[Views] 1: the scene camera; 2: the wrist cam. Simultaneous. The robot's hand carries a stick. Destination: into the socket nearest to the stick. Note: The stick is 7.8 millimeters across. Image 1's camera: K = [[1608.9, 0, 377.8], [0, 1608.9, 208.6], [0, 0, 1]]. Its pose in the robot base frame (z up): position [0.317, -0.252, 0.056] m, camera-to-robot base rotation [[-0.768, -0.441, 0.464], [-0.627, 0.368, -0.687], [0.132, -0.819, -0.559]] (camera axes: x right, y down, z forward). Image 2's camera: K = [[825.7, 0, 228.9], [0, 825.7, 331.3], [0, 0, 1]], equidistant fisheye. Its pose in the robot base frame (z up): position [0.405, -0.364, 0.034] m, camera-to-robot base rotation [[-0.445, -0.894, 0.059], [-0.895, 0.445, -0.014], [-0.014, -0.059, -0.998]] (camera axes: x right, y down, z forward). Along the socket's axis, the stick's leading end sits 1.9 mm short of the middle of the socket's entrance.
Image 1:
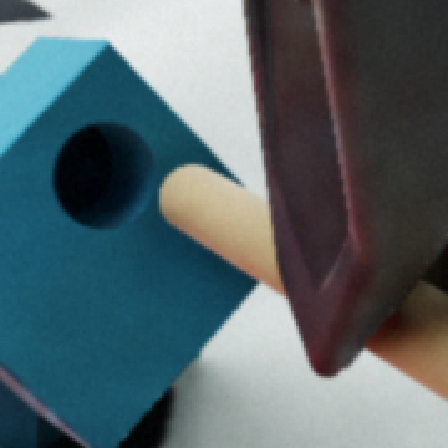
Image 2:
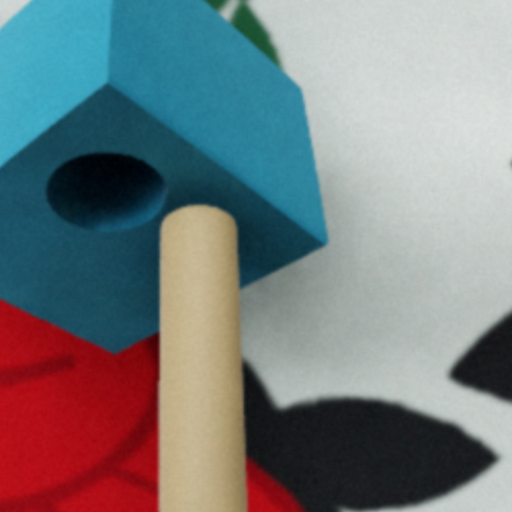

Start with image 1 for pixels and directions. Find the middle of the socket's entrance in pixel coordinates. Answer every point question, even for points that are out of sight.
[105, 176]
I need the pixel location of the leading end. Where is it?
[188, 196]
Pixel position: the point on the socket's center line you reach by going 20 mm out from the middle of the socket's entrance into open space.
[171, 193]
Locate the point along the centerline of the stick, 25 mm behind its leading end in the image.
[275, 246]
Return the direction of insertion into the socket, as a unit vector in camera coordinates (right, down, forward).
[-0.49, -0.11, 0.87]
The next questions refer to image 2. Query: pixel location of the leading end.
[198, 223]
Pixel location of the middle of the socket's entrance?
[106, 194]
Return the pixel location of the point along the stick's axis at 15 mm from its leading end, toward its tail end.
[200, 357]
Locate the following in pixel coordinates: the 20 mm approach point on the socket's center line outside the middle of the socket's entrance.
[102, 367]
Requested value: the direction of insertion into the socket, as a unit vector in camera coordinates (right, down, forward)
[-0.06, -0.86, 0.51]
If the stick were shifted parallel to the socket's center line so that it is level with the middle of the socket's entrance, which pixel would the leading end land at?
[197, 209]
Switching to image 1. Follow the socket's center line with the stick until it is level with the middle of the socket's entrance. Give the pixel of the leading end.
[182, 194]
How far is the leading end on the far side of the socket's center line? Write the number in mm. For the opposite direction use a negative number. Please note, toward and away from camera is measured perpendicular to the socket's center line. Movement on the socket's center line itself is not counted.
9.8
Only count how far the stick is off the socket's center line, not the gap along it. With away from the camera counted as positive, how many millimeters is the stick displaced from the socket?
9.8 mm
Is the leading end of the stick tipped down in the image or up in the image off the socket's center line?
up
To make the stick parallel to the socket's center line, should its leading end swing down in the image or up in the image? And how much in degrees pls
6° down
